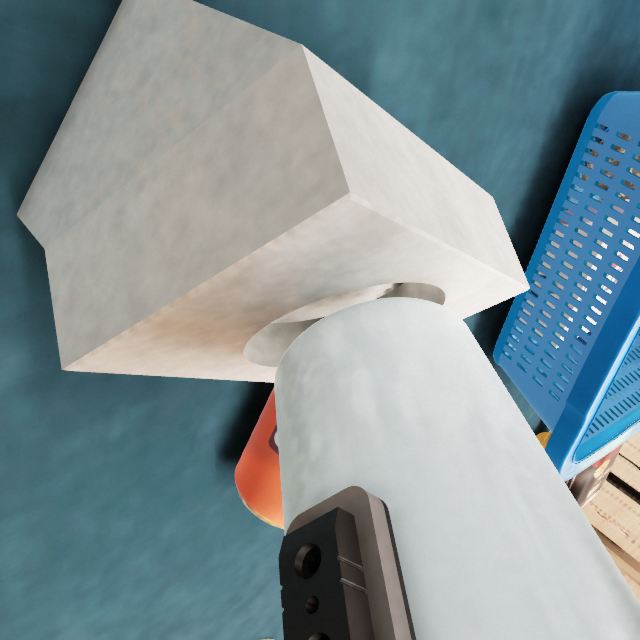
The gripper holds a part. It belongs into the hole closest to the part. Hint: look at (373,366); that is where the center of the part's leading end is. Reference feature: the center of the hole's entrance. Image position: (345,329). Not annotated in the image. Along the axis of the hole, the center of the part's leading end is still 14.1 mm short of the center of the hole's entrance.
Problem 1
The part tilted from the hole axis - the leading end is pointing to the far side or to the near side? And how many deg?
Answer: 24° to the far side
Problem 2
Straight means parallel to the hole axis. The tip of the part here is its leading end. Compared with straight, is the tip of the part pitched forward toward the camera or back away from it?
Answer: The tip is pitched back away from the camera.
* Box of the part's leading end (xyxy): [274, 294, 469, 424]
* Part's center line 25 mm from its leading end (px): (394,433)
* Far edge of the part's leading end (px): (388,418)
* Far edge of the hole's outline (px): (354,354)
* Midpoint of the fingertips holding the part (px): (354,549)
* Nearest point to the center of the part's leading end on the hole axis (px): (357,370)
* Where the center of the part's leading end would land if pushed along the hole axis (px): (360,325)
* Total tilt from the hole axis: 24°
